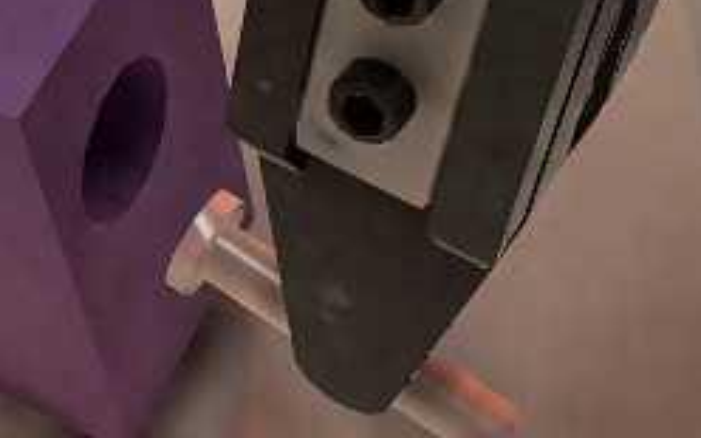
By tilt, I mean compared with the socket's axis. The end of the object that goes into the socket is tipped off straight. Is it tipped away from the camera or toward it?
toward
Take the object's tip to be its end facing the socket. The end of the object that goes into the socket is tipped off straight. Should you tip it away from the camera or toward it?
away
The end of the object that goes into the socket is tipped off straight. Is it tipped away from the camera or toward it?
toward
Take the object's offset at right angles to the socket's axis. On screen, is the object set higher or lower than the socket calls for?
lower
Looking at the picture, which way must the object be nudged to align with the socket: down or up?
Up
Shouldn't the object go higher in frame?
Yes
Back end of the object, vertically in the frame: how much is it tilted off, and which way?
13°, down
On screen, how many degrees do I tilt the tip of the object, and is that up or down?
13°, down
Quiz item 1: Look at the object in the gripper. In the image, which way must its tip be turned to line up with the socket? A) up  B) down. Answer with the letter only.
B
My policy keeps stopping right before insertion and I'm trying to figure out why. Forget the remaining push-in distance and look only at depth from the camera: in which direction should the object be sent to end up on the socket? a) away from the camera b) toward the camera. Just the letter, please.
b
